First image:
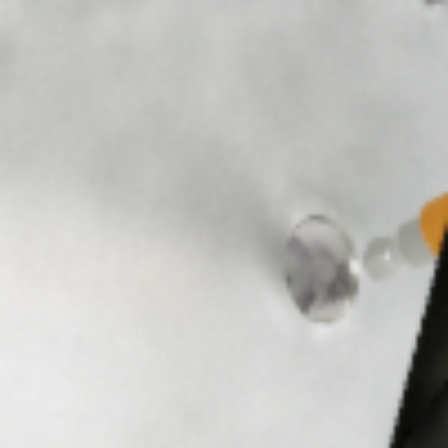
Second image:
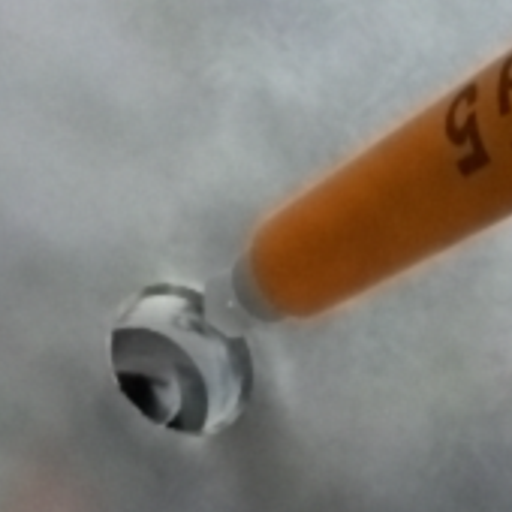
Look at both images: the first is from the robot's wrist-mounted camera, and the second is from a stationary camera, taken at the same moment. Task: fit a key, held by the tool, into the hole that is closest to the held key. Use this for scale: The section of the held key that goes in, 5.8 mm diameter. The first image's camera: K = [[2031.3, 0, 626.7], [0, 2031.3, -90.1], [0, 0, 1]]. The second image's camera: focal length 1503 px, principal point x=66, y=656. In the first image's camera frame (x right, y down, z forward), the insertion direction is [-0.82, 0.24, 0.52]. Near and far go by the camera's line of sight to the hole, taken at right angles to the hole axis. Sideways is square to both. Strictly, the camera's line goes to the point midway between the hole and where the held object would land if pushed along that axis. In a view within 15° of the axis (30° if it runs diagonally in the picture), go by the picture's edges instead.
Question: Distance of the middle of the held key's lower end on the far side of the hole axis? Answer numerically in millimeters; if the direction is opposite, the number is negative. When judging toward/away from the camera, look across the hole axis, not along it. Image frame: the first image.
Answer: +0.3
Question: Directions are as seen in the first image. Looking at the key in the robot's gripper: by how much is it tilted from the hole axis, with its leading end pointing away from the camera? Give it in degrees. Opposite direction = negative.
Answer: +1
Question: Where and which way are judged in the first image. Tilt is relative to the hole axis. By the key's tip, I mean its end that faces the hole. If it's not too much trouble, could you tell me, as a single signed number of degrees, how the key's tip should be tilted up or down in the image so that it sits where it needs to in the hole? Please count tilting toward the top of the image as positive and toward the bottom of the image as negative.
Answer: +12°
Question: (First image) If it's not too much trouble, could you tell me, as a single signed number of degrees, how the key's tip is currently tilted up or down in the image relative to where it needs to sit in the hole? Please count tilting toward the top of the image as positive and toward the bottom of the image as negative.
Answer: -12°
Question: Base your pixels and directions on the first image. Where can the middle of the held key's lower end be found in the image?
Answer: x=374, y=264
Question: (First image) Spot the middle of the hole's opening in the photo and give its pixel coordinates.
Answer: x=322, y=269
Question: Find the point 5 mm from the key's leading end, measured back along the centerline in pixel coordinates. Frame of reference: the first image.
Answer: x=403, y=250
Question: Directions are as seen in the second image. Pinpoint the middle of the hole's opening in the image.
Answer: x=181, y=359
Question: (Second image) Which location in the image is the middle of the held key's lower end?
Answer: x=225, y=307
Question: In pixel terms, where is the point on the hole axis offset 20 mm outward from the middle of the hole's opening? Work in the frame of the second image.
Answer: x=313, y=237
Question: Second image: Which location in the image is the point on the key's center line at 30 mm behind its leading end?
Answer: x=458, y=168
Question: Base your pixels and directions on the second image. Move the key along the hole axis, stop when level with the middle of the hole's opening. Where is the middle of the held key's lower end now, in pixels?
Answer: x=179, y=351
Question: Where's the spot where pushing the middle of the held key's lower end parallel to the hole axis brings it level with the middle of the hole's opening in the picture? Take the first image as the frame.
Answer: x=325, y=274
